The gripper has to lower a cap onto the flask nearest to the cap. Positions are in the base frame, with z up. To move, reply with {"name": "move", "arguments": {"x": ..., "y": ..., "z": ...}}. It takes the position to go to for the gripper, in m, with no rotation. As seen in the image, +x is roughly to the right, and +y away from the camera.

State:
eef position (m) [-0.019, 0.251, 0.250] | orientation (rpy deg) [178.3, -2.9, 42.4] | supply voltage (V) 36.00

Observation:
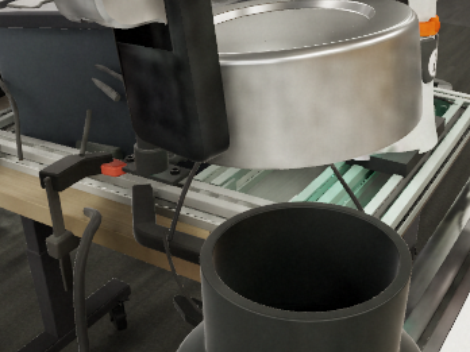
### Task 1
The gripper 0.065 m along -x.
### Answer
{"name": "move", "arguments": {"x": -0.084, "y": 0.251, "z": 0.250}}
